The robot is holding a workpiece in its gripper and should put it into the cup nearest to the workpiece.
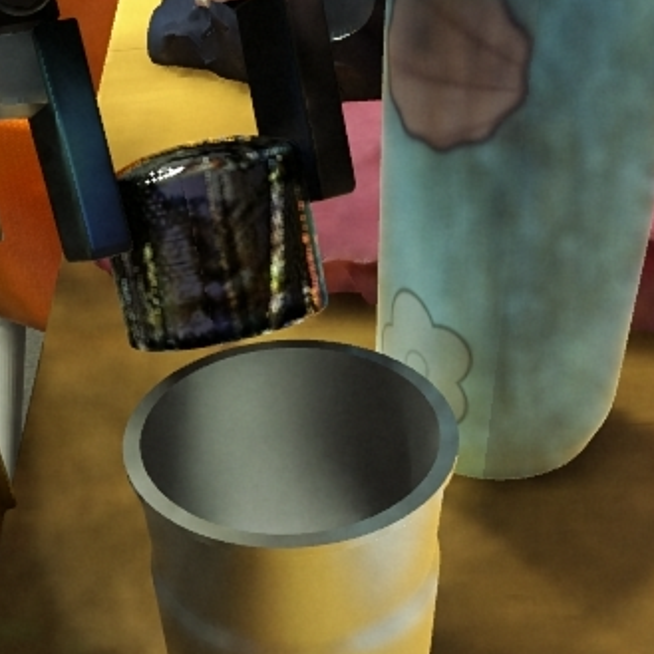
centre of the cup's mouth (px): (287, 432)
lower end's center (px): (228, 323)
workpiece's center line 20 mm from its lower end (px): (204, 216)
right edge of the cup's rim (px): (438, 421)
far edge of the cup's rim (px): (278, 350)
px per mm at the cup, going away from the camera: 3.6
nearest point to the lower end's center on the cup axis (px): (285, 388)
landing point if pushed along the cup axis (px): (232, 365)
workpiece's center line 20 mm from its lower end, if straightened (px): (219, 225)

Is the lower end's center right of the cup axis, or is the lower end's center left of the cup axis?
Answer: left

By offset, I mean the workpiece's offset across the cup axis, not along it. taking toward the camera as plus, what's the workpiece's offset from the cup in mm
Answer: -21.8 mm

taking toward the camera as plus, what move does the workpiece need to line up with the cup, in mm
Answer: +21.8 mm

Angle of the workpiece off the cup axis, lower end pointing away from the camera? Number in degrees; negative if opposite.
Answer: -21
